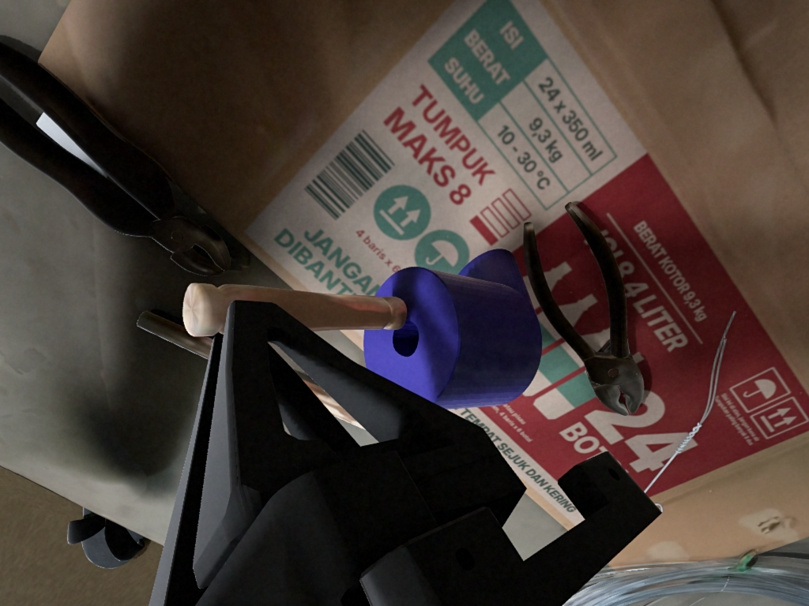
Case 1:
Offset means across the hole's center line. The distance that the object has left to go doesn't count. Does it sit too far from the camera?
Yes.
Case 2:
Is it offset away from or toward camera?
Away
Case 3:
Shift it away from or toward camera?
Toward
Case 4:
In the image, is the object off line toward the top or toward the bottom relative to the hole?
Toward the top
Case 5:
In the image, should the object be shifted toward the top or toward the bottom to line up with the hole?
Toward the bottom
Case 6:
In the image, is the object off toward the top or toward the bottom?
Top
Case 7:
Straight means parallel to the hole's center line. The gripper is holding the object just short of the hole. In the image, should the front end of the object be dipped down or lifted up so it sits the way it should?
down
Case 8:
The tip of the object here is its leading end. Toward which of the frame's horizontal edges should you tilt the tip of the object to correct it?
Toward the bottom edge
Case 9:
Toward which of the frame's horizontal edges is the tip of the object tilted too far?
Toward the top edge
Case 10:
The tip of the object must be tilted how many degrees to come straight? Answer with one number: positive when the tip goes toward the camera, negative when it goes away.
+4°
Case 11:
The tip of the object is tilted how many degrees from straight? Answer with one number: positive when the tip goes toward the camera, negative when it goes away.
-4°
